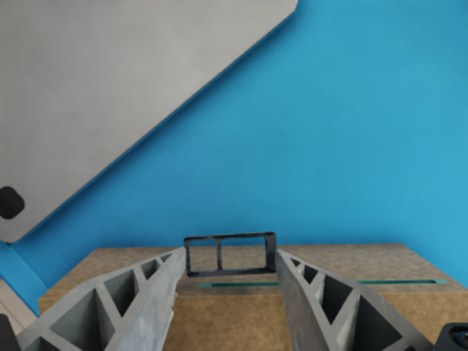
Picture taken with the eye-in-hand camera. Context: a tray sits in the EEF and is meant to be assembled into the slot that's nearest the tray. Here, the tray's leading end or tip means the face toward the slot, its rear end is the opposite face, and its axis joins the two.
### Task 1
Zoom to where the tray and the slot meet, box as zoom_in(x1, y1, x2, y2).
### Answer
zoom_in(80, 71, 360, 351)
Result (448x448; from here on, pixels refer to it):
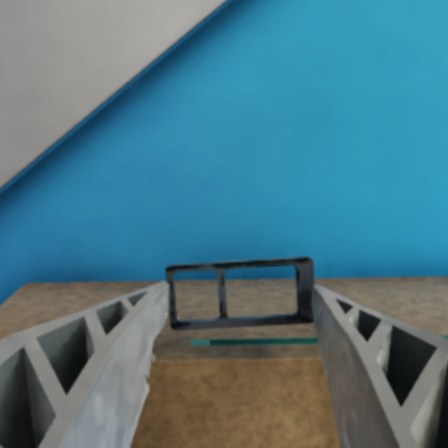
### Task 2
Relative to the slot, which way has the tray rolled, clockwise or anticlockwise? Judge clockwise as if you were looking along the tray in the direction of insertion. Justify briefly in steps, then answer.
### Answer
Across its leading end, its midline runs from (170, 329) to (314, 322)
Matched to the slot, that would run from (171, 326) to (315, 324)
So it's rolled about 6° anticlockwise
So: anticlockwise
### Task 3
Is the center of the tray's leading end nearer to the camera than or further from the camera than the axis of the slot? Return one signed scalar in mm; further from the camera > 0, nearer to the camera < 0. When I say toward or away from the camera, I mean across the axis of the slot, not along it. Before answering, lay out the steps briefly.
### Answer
Leading end at (243, 325), slot at (280, 341)
Gap along the axis ≈ 6.5 mm
Pushed straight in, it lands at (243, 355)
Its miss has a component of 13.6 px nearer to the camera
Scale that way ≈ 2.11 px/mm
Offset = 13.6 / 2.11 = 6.4 mm
So: -6.4
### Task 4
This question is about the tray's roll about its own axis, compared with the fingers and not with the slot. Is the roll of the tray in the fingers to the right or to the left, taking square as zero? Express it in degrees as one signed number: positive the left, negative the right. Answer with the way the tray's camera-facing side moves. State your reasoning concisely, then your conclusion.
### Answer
Across its leading end, its midline runs from (170, 329) to (314, 322)
Square in the fingers, that would run from (171, 326) to (315, 325)
So it's rolled about 7° to the right
So: -7
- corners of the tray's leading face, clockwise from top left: (170, 328), (313, 320), (314, 323), (170, 330)
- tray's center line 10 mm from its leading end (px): (242, 279)
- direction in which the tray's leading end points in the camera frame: [0.01, 0.99, 0.12]
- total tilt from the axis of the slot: 1 degree
